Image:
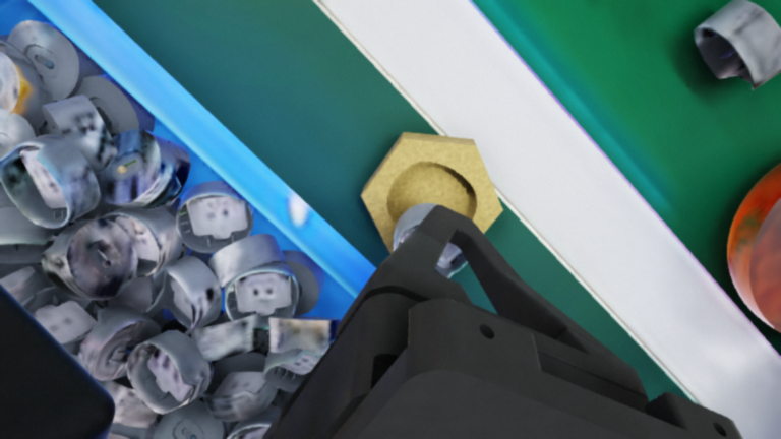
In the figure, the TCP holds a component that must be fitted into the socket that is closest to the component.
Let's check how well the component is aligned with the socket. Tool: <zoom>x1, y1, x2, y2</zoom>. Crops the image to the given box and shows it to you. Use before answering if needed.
<zoom>310, 130, 560, 380</zoom>
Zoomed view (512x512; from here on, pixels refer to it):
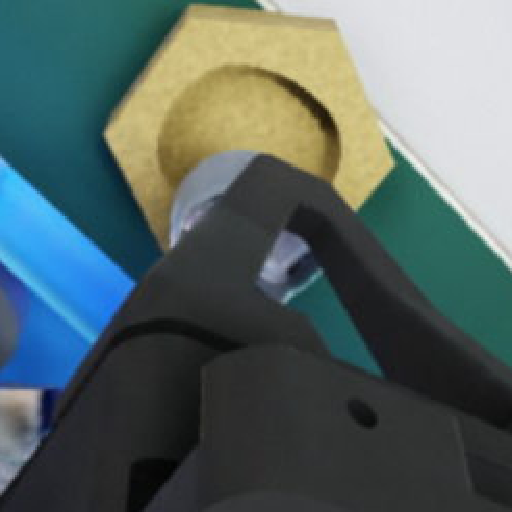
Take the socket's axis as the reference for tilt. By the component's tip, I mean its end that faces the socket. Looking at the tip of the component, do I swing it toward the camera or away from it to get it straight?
Away
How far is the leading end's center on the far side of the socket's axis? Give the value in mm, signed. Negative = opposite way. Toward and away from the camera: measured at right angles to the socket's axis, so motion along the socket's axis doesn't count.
9.2
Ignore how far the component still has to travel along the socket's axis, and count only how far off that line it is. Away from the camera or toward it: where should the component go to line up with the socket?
Toward it
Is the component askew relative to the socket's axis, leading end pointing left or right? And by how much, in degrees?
1° left
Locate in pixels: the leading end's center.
(250, 214)
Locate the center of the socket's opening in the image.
(248, 151)
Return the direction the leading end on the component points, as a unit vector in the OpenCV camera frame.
[0.03, -0.53, 0.85]
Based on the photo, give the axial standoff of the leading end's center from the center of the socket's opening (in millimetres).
8.0
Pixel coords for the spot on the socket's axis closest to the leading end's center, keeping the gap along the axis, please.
(249, 165)
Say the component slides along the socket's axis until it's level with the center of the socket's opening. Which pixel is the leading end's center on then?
(249, 198)
